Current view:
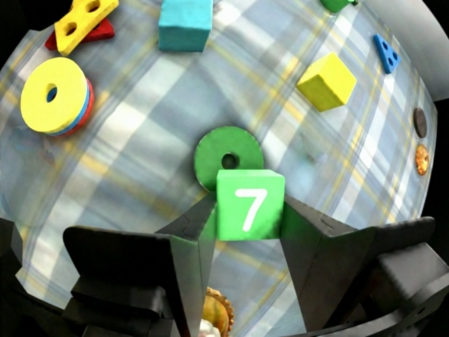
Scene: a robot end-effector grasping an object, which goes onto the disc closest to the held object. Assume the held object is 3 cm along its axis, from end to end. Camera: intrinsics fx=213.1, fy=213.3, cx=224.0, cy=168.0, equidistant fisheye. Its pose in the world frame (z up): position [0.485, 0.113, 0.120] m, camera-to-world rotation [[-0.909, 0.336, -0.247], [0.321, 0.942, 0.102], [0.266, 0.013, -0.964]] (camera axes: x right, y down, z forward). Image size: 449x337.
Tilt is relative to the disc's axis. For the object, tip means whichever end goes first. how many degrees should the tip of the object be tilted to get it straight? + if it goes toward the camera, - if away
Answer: +14.3°
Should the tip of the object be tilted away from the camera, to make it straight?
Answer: No
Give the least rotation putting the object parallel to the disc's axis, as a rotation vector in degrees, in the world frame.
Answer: [-1, -16, 0]
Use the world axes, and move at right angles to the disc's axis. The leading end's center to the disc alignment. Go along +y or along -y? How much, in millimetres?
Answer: -y, 20.0 mm
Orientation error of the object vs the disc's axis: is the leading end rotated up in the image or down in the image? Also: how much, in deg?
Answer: Up, 7.3 deg
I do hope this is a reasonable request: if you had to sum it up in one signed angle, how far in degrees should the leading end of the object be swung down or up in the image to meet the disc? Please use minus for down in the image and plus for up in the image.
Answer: -7.3°
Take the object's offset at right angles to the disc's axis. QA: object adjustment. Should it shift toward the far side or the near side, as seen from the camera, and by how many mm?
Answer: Near side, 8.9 mm
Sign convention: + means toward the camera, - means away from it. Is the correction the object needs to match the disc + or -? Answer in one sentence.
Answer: The correction is +.
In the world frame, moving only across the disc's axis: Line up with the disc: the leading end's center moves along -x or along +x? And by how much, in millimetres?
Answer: -x, 1.3 mm
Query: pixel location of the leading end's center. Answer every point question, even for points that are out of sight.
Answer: (244, 195)
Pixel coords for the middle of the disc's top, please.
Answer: (231, 162)
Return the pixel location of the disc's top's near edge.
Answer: (195, 155)
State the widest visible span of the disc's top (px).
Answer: 72 px
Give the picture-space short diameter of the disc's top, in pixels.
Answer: 68 px
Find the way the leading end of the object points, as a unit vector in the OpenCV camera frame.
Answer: [0.00, -0.09, 1.00]
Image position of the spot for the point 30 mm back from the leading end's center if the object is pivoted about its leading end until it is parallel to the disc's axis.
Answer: (268, 204)
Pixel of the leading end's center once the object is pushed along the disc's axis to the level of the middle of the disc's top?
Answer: (239, 193)
